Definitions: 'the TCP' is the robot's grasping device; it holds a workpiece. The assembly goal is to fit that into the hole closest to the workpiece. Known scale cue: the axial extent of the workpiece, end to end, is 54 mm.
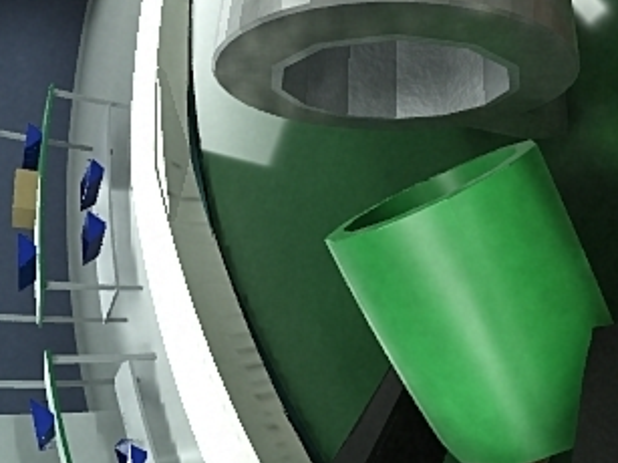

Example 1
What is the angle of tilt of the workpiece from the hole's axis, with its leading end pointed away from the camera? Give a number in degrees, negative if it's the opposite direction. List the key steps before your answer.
If it were straight, the workpiece would be seen about 83° from end-on
It's seen about 96° from end-on
Its rear end leans 96 - 83 = 13° farther from the camera, so its leading end points closer to the camera
Answer: -13
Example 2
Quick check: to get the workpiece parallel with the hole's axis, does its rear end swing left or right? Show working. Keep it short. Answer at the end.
Leading end at (429, 188)
50 mm back along its center line: (526, 383)
If it were straight, that would be at (440, 427)
The difference has a component of 94.4 px right
At about 4.63 px/mm, that's 94.4 / 4.63 = 20.4 mm
Its rear end leans asin(20.4 / 50) = 24° that way, so its leading end points left
Answer: Left
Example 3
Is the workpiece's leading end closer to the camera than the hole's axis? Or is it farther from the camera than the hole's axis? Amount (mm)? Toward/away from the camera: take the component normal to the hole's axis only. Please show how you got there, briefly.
Leading end at (429, 188), hole at (395, 88)
Gap along the axis ≈ 20.8 mm
Pushed straight in, it lands at (427, 90)
Its miss has a component of 2.7 px farther from the camera
Scale that way ≈ 1.51 px/mm
Offset = 2.7 / 1.51 = 1.8 mm
Answer: Farther, 1.8 mm
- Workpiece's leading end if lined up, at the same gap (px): (396, 188)
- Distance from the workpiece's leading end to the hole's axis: 7.0 mm
